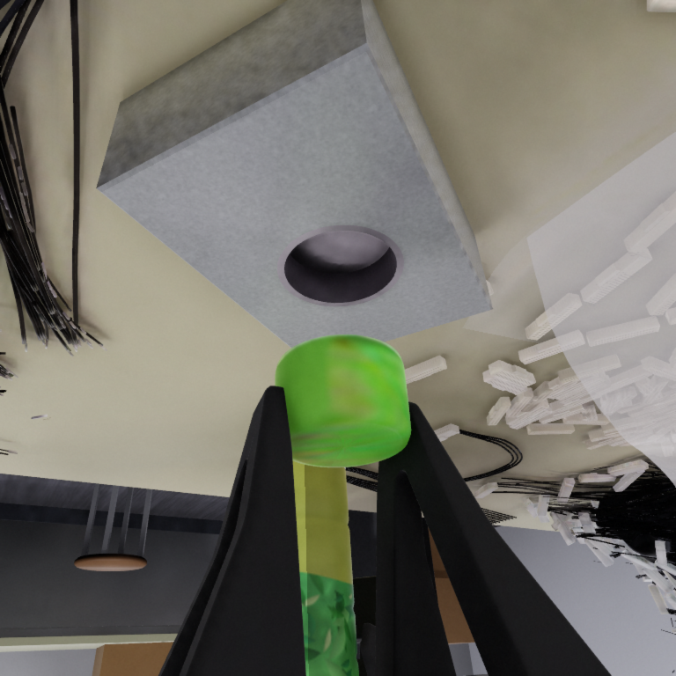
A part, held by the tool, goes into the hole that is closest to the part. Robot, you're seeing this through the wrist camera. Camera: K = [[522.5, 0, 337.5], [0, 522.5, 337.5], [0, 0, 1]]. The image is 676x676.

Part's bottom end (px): (339, 369)
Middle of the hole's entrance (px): (340, 270)
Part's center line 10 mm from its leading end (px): (341, 407)
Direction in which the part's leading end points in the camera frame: [-0.05, -0.83, 0.55]
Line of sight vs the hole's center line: 51°
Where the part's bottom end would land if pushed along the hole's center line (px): (332, 256)

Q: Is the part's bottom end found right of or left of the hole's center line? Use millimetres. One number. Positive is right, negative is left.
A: -1.9

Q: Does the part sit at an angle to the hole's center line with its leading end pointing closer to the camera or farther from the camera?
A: Farther

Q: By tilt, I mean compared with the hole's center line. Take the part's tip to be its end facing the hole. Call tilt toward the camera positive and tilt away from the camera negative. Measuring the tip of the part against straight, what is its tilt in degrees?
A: -2°

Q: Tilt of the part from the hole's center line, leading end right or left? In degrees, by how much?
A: 0°

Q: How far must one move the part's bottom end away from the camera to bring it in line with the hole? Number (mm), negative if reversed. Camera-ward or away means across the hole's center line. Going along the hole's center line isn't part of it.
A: 5.9

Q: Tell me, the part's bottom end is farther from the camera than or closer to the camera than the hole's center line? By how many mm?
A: 5.9 mm closer
